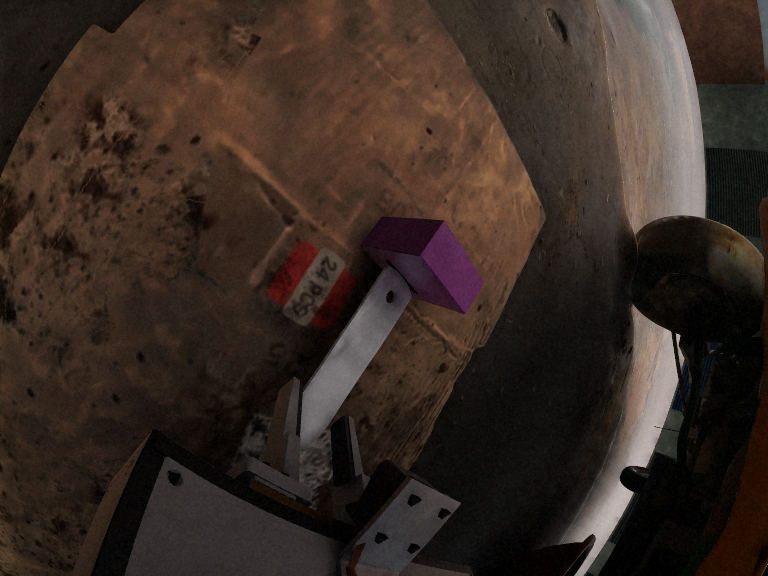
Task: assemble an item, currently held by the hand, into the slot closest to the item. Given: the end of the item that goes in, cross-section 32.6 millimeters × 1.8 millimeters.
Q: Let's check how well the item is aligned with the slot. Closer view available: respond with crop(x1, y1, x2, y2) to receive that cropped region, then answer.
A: crop(210, 200, 490, 480)
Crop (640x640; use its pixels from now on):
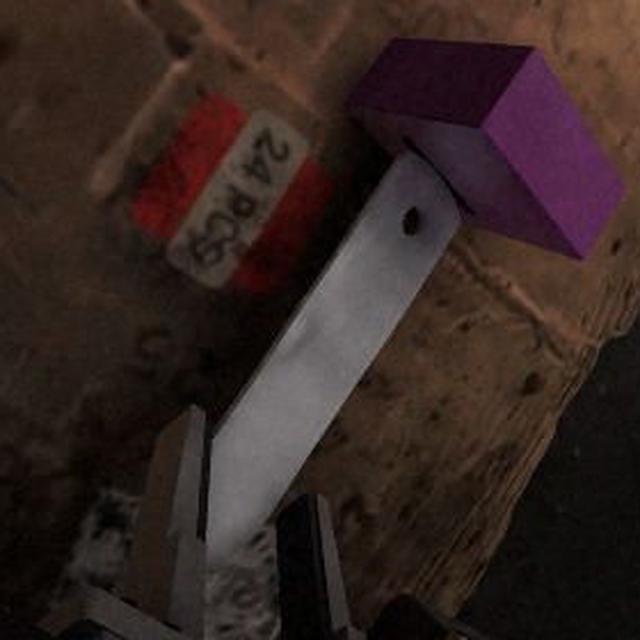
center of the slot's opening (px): (440, 177)
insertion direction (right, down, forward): [0.56, -0.79, 0.24]

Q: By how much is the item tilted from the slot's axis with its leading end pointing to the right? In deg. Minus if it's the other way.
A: -1

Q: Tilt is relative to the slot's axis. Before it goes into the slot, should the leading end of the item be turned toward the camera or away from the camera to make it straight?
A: toward

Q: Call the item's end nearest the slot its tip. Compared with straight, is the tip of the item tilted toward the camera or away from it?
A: The tip is tilted 5° away from the camera.
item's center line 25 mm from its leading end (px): (391, 252)

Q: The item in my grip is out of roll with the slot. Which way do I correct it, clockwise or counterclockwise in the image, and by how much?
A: Counterclockwise, by 5°.

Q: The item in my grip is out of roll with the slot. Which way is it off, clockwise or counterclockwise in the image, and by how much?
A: Clockwise, by 5°.

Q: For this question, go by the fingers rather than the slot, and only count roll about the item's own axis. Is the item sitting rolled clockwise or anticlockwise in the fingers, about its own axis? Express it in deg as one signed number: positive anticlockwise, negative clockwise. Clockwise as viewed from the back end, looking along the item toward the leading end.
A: -19
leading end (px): (440, 178)
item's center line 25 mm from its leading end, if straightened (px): (388, 252)
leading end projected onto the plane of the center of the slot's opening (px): (442, 176)
